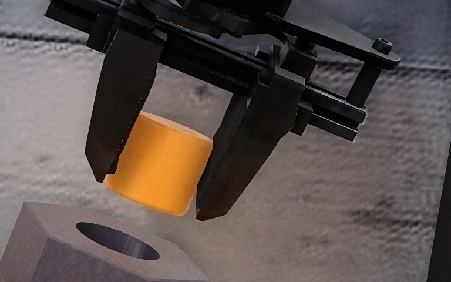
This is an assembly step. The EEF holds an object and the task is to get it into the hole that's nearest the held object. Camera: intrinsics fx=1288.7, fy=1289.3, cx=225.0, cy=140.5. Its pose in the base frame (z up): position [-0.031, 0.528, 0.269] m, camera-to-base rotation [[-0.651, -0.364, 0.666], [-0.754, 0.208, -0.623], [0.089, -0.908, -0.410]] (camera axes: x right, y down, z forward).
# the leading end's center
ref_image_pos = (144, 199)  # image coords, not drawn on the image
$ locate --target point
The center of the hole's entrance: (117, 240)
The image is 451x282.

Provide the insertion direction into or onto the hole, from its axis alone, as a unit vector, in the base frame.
[0.00, 0.39, -0.92]
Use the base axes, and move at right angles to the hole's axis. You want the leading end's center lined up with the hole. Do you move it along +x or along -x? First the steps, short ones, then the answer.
Move right ≈ -2.8 mm, along [-0.71, -0.65, -0.28]
Move to the far side ≈ -0.3 mm, along [0.70, -0.65, -0.28]
x: -2.8 × -0.71 + -0.3 × 0.7 = 1.8 mm
Answer: +x
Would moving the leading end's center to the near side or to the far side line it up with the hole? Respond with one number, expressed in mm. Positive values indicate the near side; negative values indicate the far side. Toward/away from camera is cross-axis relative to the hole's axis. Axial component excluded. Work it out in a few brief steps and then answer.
Leading end at (144, 199), hole at (117, 240)
Gap along the axis ≈ 15.2 mm
Pushed straight in, it lands at (126, 243)
Its miss has a component of 0.3 px to the far side
Scale that way ≈ 0.75 px/mm
Offset = 0.3 / 0.75 = 0.4 mm
Answer: 0.4
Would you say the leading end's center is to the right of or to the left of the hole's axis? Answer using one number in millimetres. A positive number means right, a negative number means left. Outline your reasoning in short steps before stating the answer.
Leading end at (144, 199), hole at (117, 240)
Gap along the axis ≈ 15.2 mm
Pushed straight in, it lands at (126, 243)
Its miss has a component of 9.1 px right
Scale that way ≈ 3.21 px/mm
Offset = 9.1 / 3.21 = 2.8 mm
Answer: 2.8
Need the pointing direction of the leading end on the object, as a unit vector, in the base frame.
[-0.04, 0.42, -0.91]
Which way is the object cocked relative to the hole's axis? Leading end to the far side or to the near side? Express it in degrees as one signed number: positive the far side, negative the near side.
-3
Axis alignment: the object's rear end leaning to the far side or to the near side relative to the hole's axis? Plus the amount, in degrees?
3° to the far side
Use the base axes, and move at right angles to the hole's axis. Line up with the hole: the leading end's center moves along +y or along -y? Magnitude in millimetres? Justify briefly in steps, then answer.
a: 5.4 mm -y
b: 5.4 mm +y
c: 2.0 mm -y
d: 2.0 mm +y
Move right ≈ -2.8 mm, along [-0.71, -0.65, -0.28]
Move to the far side ≈ -0.3 mm, along [0.70, -0.65, -0.28]
y: -2.8 × -0.65 + -0.3 × -0.65 = 2.0 mm
Answer: d
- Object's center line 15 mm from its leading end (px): (162, 155)
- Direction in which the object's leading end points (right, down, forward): [-0.37, 0.92, 0.08]
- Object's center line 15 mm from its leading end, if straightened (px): (162, 155)
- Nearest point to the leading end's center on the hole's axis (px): (135, 196)
